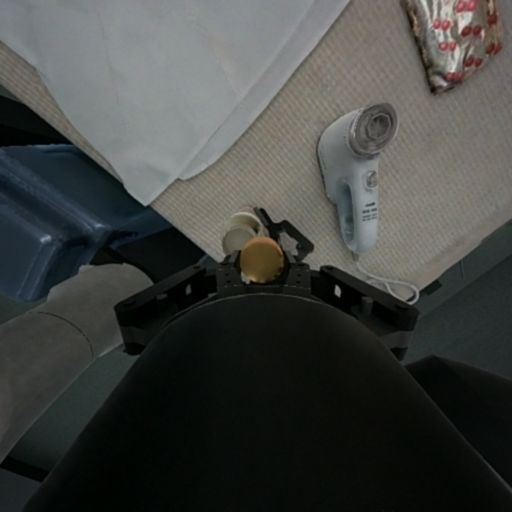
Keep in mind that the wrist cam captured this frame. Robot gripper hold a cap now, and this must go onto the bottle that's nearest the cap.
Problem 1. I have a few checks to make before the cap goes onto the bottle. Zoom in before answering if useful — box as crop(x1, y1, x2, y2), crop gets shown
crop(190, 180, 340, 330)
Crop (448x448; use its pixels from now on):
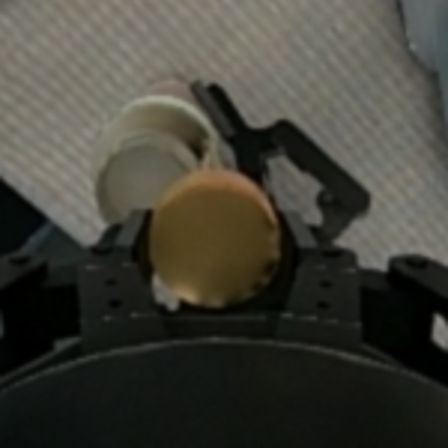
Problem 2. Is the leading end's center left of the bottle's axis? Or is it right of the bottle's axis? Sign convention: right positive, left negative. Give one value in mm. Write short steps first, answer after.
Leading end at (213, 228), bottle at (145, 195)
Gap along the axis ≈ 6.3 mm
Pushed straight on, it lands at (213, 222)
Its miss has a component of 71.6 px right
Scale that way ≈ 2.93 px/mm
Offset = 71.6 / 2.93 = 24.4 mm
Final answer: 24.4
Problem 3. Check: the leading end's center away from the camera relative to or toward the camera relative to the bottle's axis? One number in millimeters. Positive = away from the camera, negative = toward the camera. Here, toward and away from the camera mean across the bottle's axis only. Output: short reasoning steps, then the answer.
Leading end at (213, 228), bottle at (145, 195)
Gap along the axis ≈ 6.3 mm
Pushed straight on, it lands at (213, 222)
Its miss has a component of 15.1 px away from the camera
Scale that way ≈ 2.8 px/mm
Offset = 15.1 / 2.8 = 5.4 mm
Final answer: 5.4
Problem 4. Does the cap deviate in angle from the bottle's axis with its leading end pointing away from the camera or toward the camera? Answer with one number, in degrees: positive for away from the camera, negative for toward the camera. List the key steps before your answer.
Leading end at (213, 228)
10 mm back along its center line: (214, 238)
If it were straight, that would be at (214, 239)
The difference has a component of 0.4 px toward the camera
At about 2.99 px/mm, that's 0.4 / 2.99 = 0.1 mm
Its tail end leans asin(0.1 / 10) = 1° that way, so its leading end points away from the camera
Final answer: 1
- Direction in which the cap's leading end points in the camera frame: [0.02, -0.31, 0.95]
